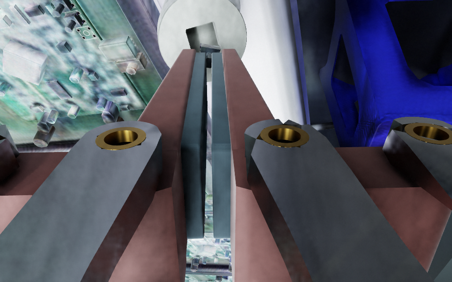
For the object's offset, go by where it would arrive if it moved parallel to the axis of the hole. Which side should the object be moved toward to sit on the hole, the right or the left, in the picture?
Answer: left

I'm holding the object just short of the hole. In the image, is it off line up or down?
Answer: down

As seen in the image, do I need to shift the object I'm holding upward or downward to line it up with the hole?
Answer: upward

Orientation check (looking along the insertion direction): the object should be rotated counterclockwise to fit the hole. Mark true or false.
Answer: True

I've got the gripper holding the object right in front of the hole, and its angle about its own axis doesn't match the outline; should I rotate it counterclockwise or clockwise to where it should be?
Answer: Rotate it 23° counterclockwise.

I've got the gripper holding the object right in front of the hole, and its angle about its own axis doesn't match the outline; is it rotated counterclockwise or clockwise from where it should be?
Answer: It's rotated 23° clockwise from where it should be.

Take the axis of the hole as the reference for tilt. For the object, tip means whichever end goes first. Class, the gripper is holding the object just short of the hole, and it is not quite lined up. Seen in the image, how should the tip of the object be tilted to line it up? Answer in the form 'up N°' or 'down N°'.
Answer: down 4°

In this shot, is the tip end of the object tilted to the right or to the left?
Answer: It's tilted to the right.
